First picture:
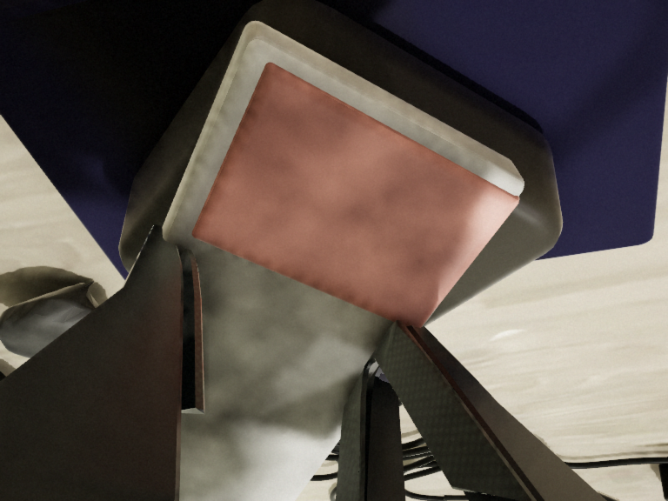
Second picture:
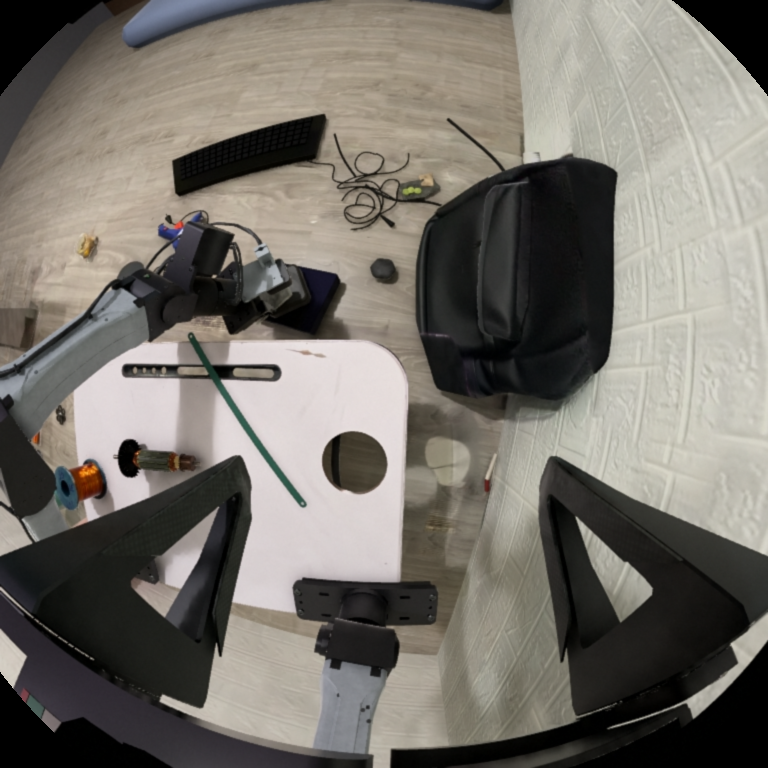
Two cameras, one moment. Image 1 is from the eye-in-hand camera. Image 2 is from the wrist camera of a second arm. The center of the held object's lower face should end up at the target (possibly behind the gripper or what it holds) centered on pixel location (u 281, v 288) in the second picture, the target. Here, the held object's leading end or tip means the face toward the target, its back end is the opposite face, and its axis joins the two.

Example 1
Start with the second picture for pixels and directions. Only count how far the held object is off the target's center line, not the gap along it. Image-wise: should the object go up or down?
Up
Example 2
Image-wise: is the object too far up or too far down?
Too far down
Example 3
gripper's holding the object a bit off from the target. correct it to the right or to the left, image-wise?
to the right
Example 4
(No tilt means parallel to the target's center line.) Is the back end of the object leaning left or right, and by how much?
Left, 20.6°
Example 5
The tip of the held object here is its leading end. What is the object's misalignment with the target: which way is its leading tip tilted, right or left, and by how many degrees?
Right, 20.6 degrees
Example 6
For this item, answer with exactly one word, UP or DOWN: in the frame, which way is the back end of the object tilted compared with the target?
DOWN
